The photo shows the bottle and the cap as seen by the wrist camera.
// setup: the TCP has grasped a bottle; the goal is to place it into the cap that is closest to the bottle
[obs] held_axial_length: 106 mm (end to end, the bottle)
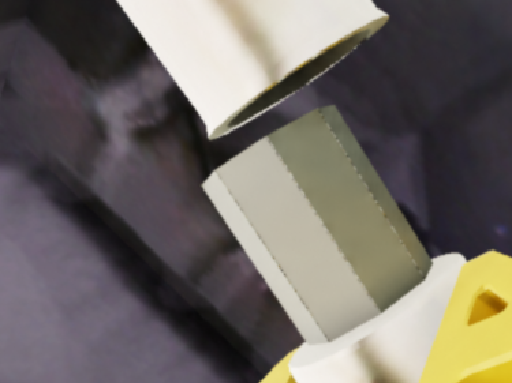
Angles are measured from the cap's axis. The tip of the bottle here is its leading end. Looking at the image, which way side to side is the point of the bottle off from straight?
Right
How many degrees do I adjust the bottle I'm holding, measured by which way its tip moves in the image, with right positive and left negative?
-2°
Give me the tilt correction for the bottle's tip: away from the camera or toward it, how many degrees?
Toward the camera, 4°
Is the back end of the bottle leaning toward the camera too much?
Yes
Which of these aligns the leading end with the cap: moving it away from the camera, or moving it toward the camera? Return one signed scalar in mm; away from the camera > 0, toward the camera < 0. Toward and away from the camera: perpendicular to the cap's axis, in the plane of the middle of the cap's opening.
-2.6
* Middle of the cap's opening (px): [300, 78]
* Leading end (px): [268, 143]
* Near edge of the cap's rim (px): [298, 68]
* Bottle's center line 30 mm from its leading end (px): [409, 360]
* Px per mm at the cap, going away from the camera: 0.9
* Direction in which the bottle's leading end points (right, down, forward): [-0.53, -0.84, -0.13]
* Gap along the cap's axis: 3.7 mm
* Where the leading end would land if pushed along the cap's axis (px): [248, 115]
